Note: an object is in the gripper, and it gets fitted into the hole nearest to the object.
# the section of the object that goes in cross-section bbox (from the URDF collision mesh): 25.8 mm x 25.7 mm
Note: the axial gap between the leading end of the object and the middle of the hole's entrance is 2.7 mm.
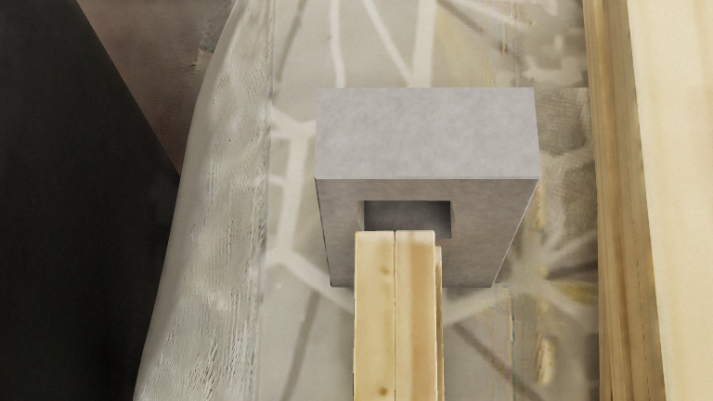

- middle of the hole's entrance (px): [406, 220]
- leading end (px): [399, 244]
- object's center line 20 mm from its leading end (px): [399, 307]
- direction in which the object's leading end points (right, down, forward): [0.01, -0.92, 0.39]
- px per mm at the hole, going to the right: 3.4
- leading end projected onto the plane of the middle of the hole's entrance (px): [399, 236]

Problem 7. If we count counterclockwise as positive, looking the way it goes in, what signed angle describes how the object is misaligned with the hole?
3°

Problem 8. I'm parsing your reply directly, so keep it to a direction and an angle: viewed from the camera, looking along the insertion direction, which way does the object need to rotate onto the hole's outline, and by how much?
clockwise 3°

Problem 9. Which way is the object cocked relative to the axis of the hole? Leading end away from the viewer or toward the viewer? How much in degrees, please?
1° toward

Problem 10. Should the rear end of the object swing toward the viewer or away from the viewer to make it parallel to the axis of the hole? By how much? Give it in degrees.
1° toward

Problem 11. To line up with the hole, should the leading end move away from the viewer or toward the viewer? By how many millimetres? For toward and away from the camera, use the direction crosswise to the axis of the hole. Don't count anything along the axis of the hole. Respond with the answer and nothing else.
13 mm toward

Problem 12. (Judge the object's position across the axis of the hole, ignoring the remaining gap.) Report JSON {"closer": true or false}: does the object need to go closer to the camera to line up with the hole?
{"closer": true}

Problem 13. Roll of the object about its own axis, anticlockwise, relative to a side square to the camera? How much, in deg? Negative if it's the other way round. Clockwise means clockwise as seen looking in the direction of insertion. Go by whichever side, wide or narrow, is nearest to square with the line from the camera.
+1
